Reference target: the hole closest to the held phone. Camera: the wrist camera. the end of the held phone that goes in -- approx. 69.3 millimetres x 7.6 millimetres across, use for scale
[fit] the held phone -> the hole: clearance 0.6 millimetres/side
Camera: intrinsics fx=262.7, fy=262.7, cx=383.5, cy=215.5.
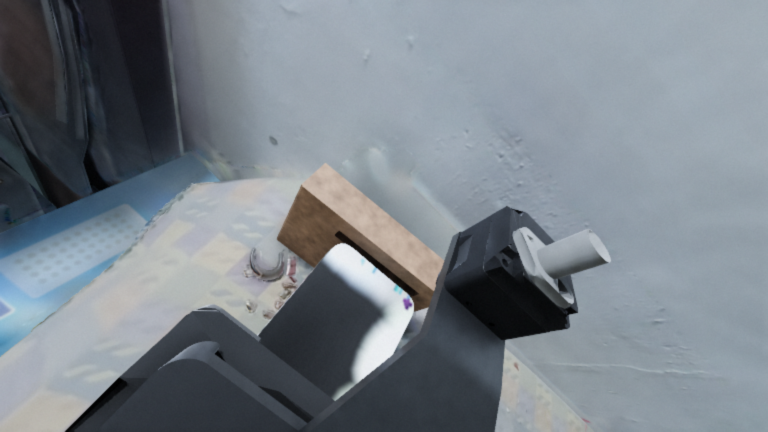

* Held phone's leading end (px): (378, 271)
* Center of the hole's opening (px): (377, 264)
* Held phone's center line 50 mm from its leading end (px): (333, 339)
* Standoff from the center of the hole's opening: 3.2 mm
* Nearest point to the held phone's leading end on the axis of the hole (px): (375, 268)
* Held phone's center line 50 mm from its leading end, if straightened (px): (339, 341)
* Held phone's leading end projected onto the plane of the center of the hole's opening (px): (380, 268)

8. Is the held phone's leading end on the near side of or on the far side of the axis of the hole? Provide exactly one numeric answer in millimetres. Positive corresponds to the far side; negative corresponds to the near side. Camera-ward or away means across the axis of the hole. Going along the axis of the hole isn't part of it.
1.7

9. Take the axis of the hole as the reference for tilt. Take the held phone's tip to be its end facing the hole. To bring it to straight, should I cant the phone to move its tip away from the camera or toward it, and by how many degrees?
Tip away from the camera, 6°

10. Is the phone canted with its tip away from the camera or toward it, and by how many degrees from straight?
Tip toward the camera, 6°

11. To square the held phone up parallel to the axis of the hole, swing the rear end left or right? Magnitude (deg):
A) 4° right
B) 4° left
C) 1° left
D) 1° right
A

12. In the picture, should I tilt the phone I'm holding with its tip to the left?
Yes
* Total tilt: 7°
